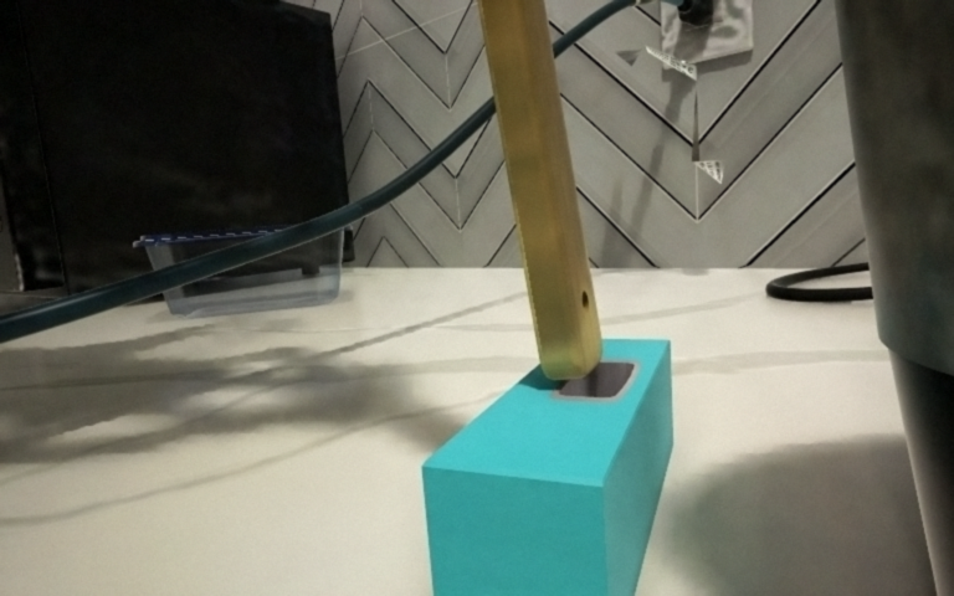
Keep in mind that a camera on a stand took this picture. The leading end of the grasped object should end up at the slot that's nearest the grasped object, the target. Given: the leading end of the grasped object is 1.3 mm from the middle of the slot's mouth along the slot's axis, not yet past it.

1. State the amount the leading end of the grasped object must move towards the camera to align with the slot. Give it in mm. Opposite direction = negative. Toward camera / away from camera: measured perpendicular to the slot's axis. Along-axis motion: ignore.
1.5
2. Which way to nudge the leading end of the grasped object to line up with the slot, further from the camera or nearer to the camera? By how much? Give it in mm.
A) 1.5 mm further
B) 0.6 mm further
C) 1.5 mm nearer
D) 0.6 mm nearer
C
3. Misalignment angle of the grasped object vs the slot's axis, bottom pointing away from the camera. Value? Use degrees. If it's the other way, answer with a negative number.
-2
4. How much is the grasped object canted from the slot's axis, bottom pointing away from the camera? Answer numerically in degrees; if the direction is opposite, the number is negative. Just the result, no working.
-2
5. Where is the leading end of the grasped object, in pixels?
[577, 370]
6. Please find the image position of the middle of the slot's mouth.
[600, 377]
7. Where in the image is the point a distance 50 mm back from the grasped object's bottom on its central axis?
[538, 132]
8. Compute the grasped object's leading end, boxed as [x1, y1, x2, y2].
[548, 359, 603, 384]
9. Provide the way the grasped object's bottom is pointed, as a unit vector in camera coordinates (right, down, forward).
[0.17, 0.98, 0.08]
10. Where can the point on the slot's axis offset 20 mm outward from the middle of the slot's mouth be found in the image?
[595, 282]
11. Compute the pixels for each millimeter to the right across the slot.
4.9
